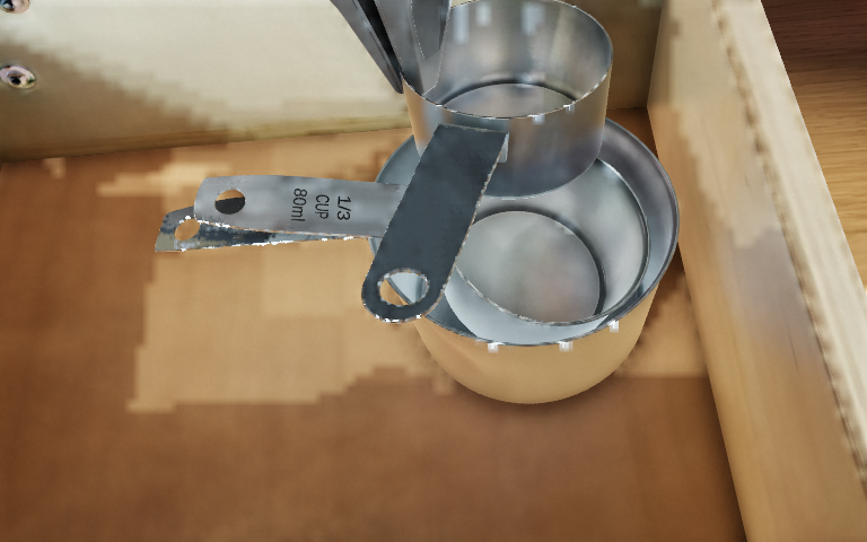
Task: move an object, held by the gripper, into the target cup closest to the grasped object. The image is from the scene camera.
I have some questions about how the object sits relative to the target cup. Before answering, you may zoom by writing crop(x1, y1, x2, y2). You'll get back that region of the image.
crop(190, 0, 690, 500)
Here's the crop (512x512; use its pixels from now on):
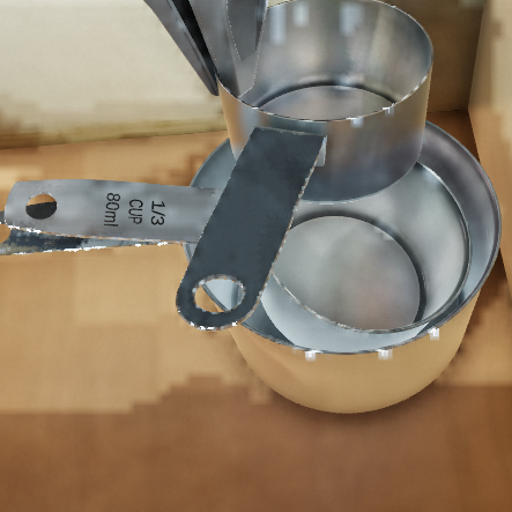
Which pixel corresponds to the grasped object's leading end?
(326, 143)
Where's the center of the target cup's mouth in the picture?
(338, 215)
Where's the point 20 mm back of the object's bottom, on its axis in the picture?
(326, 84)
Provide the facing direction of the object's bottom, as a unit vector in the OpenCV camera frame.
[0.07, 0.67, 0.74]
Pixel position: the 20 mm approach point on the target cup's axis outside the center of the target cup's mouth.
(338, 169)
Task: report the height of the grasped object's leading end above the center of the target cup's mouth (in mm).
5 mm
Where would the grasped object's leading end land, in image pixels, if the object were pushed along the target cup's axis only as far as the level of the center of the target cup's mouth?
(327, 154)
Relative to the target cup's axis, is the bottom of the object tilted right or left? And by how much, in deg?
left, 1°
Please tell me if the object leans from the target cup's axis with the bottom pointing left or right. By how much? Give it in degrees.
left, 1°
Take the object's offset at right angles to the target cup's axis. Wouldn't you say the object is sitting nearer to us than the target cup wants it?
No
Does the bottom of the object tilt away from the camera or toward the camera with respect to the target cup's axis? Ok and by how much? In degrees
toward, 11°
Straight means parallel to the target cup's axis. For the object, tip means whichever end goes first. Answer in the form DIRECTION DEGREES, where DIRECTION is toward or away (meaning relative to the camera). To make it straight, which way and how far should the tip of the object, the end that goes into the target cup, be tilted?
away 11
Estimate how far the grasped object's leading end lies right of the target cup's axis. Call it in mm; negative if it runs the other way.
-3
